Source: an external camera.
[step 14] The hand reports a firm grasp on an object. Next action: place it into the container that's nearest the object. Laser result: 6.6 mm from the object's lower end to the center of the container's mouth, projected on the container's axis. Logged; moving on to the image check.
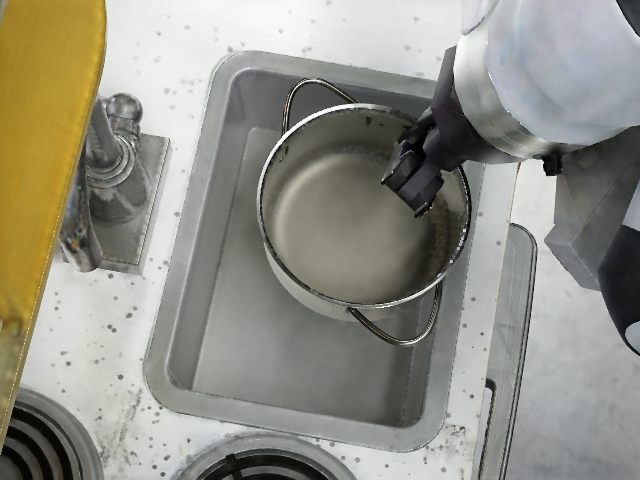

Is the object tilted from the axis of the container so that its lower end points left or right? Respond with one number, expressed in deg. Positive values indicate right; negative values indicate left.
-3
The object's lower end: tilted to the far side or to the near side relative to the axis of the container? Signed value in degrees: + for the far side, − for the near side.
5
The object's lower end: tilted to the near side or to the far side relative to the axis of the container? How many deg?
5 degrees to the far side
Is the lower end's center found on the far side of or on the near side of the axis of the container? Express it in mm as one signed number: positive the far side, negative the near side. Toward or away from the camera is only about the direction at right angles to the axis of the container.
2.7
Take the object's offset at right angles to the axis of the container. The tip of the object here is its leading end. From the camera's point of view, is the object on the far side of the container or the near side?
The far side
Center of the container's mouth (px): [323, 239]
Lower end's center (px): [355, 234]
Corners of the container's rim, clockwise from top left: [236, 64], [472, 104], [418, 431], [163, 385]
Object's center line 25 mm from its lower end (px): [359, 222]
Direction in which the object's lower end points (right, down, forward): [-0.06, 0.29, 0.95]
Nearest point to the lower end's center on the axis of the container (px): [323, 235]
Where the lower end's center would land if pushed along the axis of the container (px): [355, 238]
